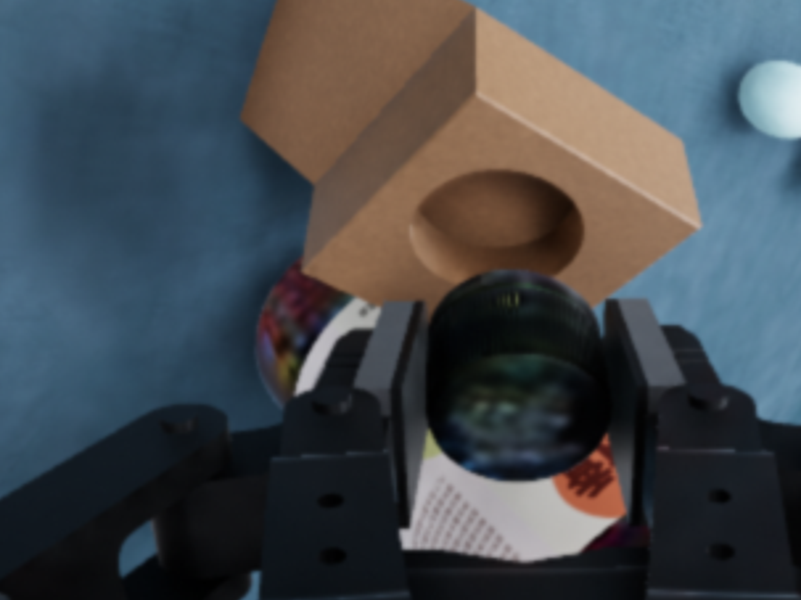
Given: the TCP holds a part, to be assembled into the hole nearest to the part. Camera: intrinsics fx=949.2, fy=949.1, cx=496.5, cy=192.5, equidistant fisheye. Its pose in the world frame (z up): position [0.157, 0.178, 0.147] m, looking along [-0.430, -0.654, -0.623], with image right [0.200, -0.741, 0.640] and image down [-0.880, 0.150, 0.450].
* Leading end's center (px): (514, 336)
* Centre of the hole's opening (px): (497, 234)
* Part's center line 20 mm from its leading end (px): (519, 422)
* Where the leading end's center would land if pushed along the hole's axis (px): (509, 221)
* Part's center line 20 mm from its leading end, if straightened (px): (518, 438)
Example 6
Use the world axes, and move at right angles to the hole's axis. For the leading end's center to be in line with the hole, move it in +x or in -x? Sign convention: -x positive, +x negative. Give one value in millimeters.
4
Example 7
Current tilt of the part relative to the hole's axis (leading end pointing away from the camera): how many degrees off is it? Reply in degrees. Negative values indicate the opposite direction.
12
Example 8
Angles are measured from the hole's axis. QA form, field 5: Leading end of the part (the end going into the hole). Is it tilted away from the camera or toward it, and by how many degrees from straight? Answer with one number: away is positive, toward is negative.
12°
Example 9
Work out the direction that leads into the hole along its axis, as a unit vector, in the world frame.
[0.32, -0.55, -0.77]
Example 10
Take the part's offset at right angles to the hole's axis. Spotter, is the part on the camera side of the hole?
Yes
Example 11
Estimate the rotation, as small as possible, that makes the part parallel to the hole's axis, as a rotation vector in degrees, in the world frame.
[2, -9, 7]
